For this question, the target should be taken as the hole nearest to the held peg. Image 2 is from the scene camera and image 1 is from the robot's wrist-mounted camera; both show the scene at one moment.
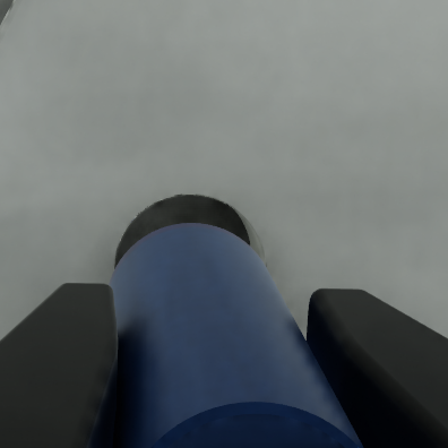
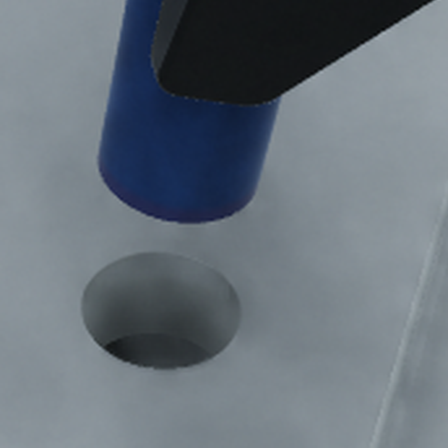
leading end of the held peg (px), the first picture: (190, 305)
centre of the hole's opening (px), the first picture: (190, 270)
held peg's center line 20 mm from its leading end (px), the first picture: (212, 373)
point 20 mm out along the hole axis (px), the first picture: (205, 299)
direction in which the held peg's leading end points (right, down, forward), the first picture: [0.01, -0.06, 1.00]
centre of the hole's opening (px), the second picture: (160, 308)
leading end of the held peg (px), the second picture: (177, 170)
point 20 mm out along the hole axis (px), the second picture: (171, 176)
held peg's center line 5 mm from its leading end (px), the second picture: (185, 133)
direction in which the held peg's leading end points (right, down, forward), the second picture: [-0.02, 0.70, 0.72]
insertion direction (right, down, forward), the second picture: [0.09, 0.68, 0.73]
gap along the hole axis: 22.3 mm
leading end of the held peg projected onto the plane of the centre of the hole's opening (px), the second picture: (165, 318)
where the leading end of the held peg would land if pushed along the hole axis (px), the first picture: (175, 272)
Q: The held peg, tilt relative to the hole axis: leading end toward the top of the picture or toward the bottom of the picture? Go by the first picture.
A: up
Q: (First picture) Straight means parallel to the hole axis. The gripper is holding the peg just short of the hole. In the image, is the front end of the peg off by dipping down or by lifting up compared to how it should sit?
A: up
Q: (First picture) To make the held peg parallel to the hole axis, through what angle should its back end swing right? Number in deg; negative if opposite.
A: -1
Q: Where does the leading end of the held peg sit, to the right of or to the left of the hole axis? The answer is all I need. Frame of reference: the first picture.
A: left
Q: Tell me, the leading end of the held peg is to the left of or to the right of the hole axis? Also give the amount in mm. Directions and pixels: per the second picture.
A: 0.6 mm right
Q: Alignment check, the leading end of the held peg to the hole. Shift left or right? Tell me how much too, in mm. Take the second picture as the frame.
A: 0.6 mm left
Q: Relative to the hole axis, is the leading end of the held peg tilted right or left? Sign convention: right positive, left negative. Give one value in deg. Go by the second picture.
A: -6
